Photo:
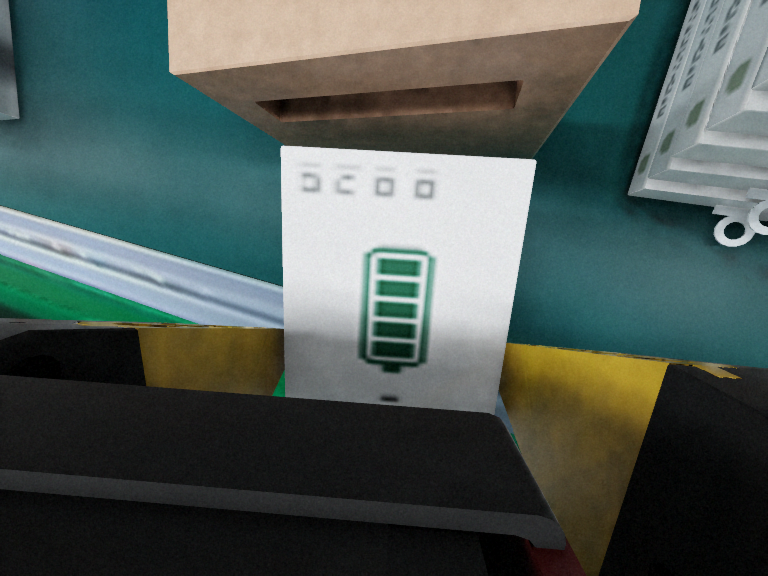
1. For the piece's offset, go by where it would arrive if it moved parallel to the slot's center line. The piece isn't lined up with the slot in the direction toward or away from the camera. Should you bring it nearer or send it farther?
Nearer
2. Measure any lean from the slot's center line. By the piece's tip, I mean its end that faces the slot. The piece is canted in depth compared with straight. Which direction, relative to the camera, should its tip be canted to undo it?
Away from the camera
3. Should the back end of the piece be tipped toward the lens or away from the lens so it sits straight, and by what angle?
Toward the lens, 5°
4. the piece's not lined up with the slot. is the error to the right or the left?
to the right
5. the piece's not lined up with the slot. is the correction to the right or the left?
to the left
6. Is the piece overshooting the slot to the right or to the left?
right
